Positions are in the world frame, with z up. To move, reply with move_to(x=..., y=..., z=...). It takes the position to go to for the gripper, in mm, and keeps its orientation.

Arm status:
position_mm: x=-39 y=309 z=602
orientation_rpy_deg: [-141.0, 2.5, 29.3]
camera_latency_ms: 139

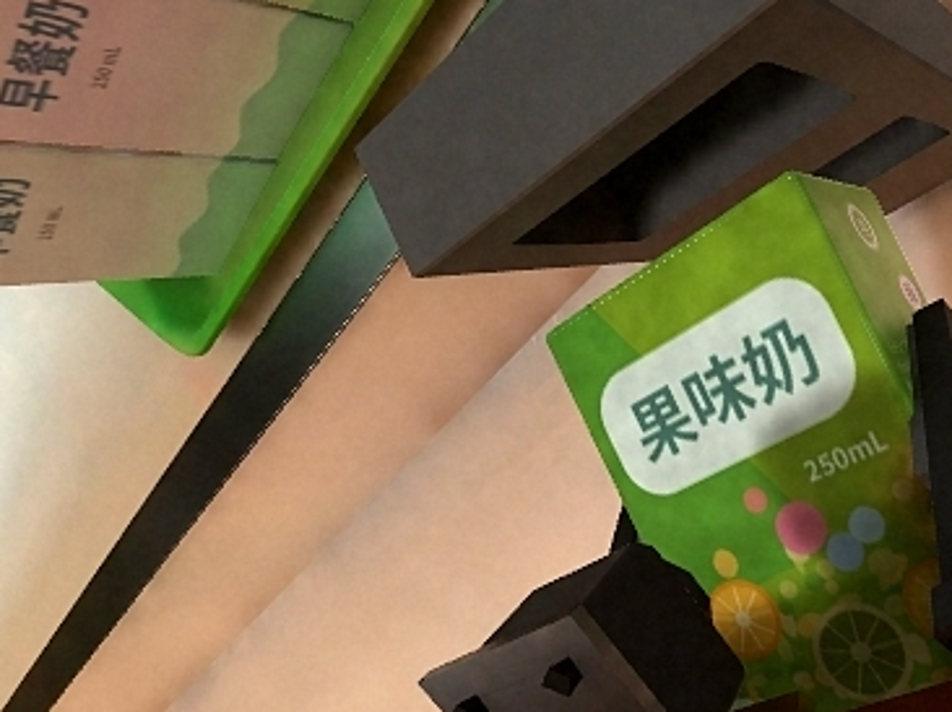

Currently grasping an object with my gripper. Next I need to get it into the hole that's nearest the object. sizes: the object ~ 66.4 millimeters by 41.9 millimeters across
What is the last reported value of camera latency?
139 ms
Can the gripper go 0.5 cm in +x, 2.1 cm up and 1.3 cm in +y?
move_to(x=-34, y=322, z=623)
